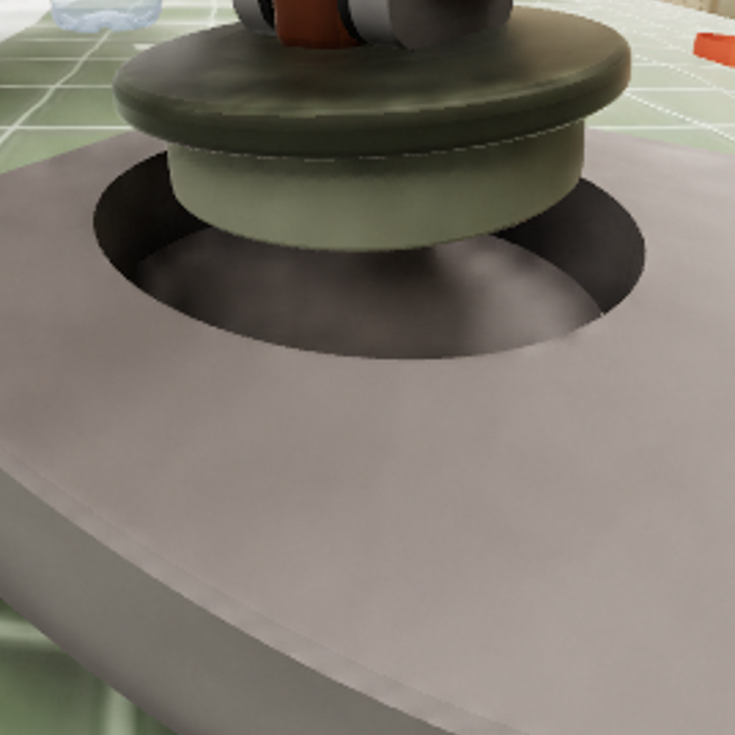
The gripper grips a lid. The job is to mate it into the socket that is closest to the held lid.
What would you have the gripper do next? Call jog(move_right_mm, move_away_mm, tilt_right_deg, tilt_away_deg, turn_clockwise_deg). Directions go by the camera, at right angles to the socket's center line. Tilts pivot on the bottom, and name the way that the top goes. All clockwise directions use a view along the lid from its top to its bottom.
jog(-0.2, -5.3, 6, 2, 0)
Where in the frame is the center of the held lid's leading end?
[376, 157]
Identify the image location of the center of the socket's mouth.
[372, 201]
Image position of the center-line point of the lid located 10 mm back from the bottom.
[372, 76]
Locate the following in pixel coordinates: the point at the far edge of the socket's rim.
[377, 126]
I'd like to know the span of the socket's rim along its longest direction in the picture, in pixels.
554 px
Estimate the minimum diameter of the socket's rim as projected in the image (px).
230 px
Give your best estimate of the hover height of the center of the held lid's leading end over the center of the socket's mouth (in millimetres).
3.6 mm
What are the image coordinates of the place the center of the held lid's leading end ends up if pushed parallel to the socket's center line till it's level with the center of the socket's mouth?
[375, 185]
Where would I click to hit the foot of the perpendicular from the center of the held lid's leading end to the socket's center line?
[374, 172]
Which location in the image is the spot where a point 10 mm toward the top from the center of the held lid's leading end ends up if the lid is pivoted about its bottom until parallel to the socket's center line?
[381, 75]
